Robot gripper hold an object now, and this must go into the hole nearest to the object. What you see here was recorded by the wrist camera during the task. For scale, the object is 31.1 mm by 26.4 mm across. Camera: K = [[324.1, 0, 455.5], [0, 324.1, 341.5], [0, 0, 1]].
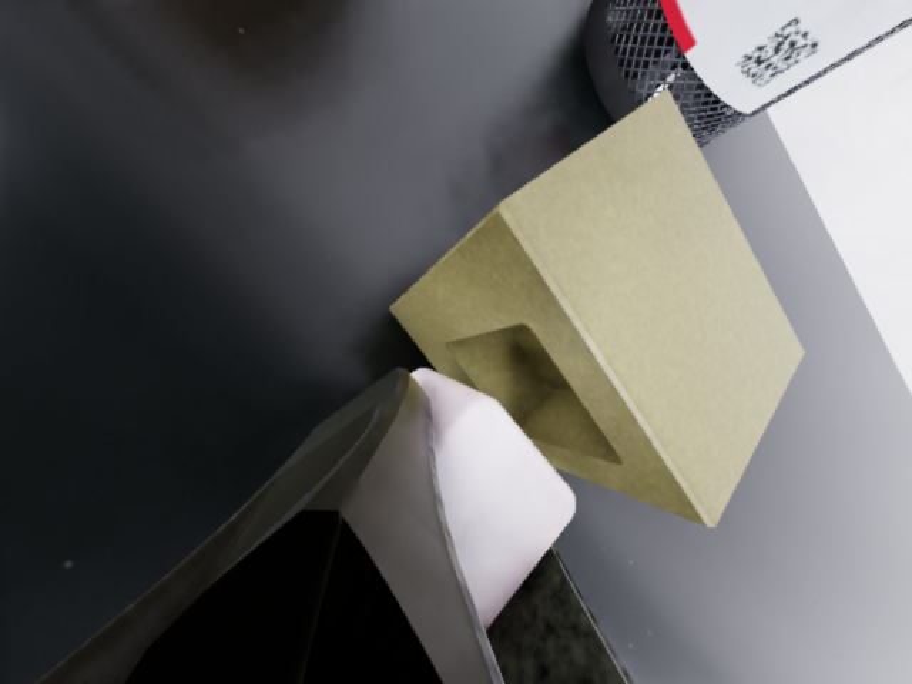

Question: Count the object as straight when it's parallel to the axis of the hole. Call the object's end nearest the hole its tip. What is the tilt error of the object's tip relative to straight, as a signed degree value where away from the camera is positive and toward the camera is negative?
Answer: -8°
